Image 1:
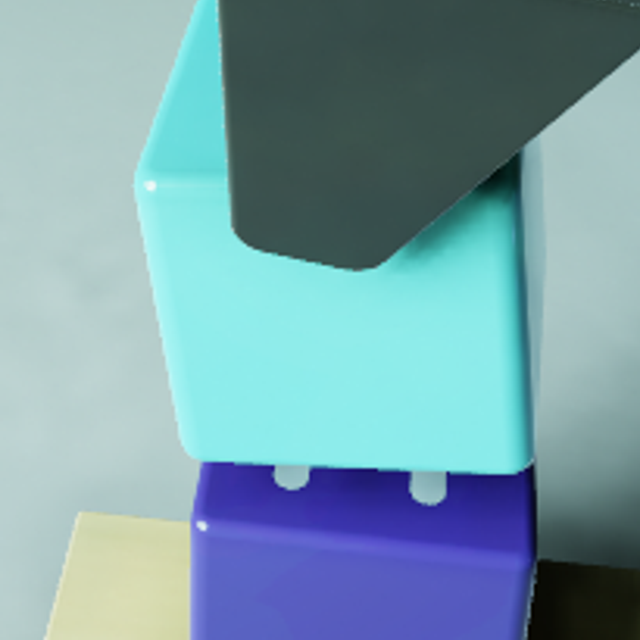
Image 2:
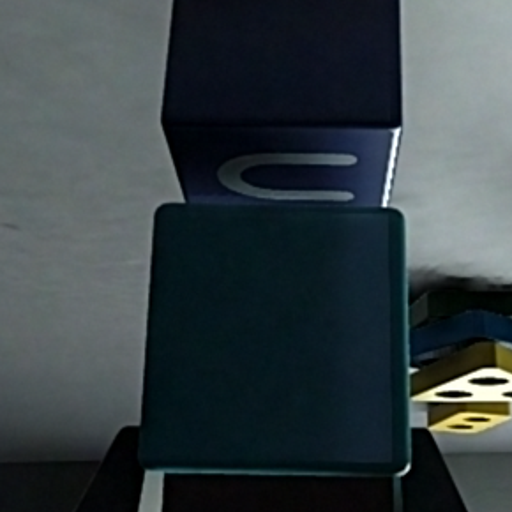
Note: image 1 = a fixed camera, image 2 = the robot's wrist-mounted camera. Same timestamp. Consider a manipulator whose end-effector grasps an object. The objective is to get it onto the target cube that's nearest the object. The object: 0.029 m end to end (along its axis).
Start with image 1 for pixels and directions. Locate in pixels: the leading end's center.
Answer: (372, 353)
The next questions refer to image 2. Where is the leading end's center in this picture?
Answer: (278, 230)
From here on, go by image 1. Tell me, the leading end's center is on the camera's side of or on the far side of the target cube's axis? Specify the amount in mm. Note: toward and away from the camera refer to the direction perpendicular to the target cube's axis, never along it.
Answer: 0.4 mm to the far side
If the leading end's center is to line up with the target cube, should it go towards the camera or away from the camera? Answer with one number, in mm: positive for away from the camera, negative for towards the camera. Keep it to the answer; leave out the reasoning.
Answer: -0.4
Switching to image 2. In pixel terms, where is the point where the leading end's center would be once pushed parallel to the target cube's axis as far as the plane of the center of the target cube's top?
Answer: (281, 176)
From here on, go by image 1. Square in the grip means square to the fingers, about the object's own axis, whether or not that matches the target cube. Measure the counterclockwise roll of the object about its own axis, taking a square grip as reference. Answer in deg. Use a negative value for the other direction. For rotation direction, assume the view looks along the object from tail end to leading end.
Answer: -3.4
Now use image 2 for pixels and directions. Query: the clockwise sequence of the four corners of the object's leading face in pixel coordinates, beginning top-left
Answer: (152, 198), (408, 203), (380, 255), (174, 251)
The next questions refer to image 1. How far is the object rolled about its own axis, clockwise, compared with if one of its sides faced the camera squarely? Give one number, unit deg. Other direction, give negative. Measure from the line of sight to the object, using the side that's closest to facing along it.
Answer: 10.5
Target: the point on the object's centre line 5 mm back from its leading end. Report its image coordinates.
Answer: (368, 310)
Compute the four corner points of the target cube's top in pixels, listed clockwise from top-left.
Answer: (230, 298), (536, 328), (540, 565), (186, 525)
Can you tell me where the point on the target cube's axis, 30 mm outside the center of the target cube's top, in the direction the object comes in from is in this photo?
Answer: (392, 146)
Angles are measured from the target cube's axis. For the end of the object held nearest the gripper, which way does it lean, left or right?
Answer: left
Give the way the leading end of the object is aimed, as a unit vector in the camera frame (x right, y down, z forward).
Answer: [0.13, 0.85, 0.51]
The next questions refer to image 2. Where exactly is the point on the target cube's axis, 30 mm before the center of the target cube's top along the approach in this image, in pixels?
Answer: (274, 408)
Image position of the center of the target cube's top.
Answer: (283, 175)
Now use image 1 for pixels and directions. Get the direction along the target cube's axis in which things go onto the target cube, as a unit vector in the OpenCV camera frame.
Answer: [-0.01, 0.85, 0.52]
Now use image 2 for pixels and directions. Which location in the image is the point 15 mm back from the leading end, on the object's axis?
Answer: (276, 349)
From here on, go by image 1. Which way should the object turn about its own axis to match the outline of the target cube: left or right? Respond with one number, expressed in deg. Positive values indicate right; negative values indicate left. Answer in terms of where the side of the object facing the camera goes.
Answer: 2.8
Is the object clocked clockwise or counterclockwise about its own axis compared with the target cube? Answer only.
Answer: Clockwise
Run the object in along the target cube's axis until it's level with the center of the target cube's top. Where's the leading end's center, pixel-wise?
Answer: (368, 417)
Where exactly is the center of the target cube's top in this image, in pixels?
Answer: (372, 420)
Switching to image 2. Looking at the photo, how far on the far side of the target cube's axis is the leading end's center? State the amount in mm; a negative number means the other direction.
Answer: 0.4
